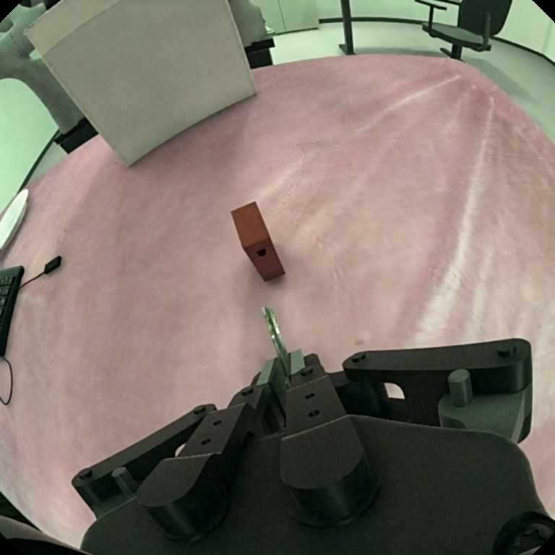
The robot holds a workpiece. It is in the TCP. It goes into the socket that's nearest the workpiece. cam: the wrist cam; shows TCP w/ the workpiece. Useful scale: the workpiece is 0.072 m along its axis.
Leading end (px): (266, 306)
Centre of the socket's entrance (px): (261, 252)
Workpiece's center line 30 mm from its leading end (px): (284, 358)
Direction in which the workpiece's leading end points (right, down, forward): [-0.33, -0.87, 0.35]
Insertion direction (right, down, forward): [-0.33, -0.84, 0.43]
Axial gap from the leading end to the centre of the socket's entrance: 3.16 cm
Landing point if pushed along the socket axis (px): (250, 259)
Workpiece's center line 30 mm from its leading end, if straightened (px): (284, 358)
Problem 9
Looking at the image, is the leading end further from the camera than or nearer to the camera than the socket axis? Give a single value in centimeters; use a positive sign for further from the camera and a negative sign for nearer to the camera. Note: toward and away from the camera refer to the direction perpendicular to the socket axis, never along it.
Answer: 0.24
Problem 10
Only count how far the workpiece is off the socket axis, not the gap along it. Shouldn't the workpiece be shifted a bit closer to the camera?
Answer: Yes
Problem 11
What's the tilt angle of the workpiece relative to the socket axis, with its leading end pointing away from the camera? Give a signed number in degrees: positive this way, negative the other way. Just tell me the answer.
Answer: -5
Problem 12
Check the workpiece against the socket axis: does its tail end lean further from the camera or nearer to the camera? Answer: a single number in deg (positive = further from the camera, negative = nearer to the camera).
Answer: 5
